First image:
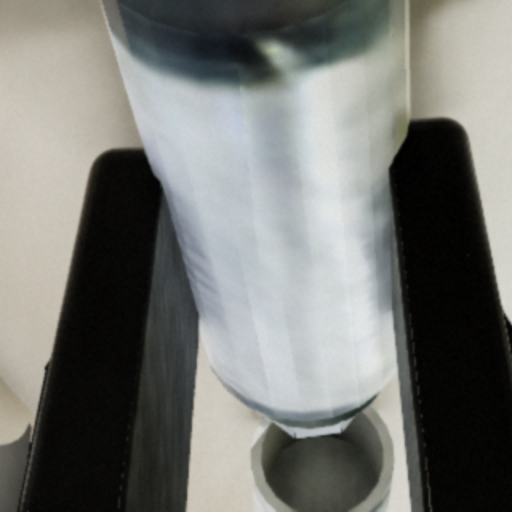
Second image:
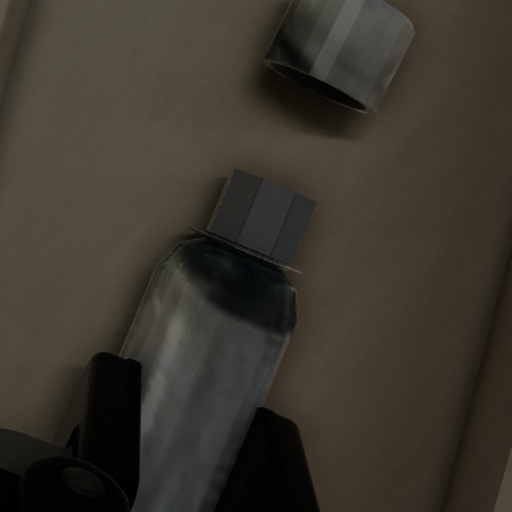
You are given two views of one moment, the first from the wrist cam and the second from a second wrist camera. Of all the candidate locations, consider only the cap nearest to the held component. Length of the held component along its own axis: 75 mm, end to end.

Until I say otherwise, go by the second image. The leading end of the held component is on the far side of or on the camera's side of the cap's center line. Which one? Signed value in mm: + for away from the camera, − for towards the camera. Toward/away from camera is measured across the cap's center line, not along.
2

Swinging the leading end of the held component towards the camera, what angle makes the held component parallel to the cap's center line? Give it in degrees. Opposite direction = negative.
0

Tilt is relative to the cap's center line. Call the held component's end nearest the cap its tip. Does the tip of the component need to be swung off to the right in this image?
Yes.

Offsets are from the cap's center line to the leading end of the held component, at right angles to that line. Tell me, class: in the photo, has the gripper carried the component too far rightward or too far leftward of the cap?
It has carried it too far rightward.

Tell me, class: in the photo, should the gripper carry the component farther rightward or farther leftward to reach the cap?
It should carry it farther leftward.
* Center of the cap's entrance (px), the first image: [322, 455]
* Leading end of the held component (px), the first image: [312, 382]
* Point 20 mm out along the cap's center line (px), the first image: [323, 379]
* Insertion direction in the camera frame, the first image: [-0.01, 0.67, 0.75]
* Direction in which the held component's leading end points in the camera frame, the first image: [0.06, 0.65, 0.76]
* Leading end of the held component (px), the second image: [273, 184]
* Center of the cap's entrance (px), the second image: [317, 86]
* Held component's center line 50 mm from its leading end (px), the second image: [141, 505]
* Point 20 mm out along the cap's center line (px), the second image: [254, 212]
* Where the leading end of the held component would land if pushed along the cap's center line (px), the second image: [321, 90]
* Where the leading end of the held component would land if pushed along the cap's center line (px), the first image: [312, 439]
